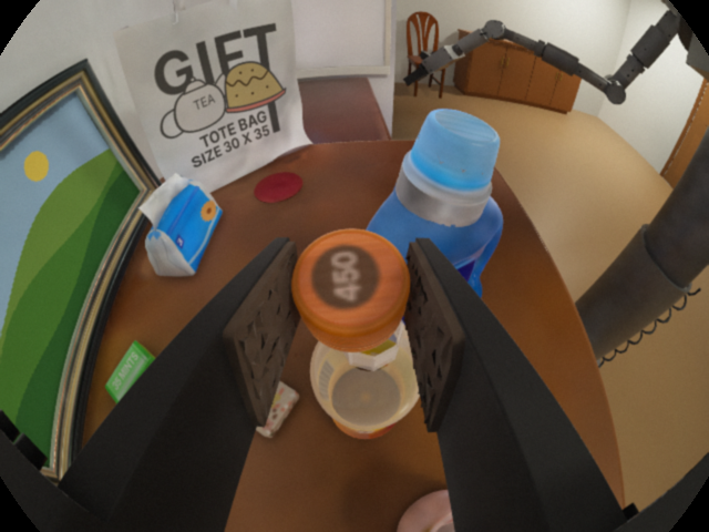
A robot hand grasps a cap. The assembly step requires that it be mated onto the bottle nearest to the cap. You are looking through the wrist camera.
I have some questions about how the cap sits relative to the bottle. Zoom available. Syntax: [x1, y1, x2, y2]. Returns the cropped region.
[280, 220, 450, 390]
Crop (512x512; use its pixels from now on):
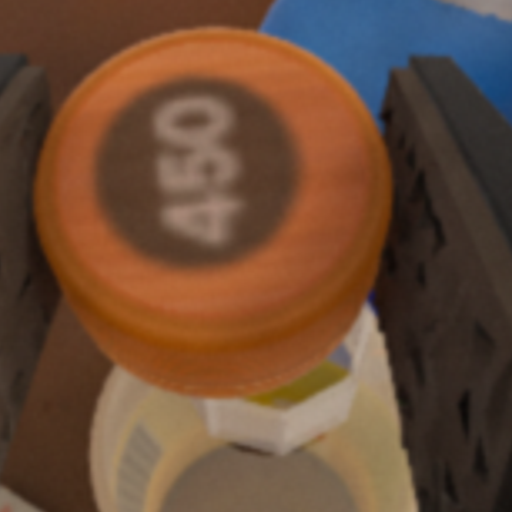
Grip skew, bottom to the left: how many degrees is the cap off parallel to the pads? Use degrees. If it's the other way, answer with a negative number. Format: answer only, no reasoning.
-1
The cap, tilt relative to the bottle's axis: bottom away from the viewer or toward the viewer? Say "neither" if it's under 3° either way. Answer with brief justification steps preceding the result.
If it were straight, the cap would be seen about 30° from end-on
It's seen about 21° from end-on
Its top leans 30 - 21 = 9° toward the viewer, so its bottom points away from the viewer
So: Away
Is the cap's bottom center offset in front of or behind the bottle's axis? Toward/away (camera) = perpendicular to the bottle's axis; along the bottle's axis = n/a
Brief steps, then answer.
Bottom at (219, 248), bottle at (272, 324)
Gap along the axis ≈ 23.6 mm
Pushed straight on, it lands at (224, 340)
Its miss has a component of 15.5 px toward the viewer
Scale that way ≈ 7.08 px/mm
Offset = 15.5 / 7.08 = 2.2 mm
So: In front
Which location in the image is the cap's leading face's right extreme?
(373, 247)
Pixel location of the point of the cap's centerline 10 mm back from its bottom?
(214, 210)
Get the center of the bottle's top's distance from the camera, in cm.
11.0 cm
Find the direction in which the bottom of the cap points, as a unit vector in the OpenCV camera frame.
[0.03, 0.48, 0.88]
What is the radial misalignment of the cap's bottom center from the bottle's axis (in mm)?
6.5
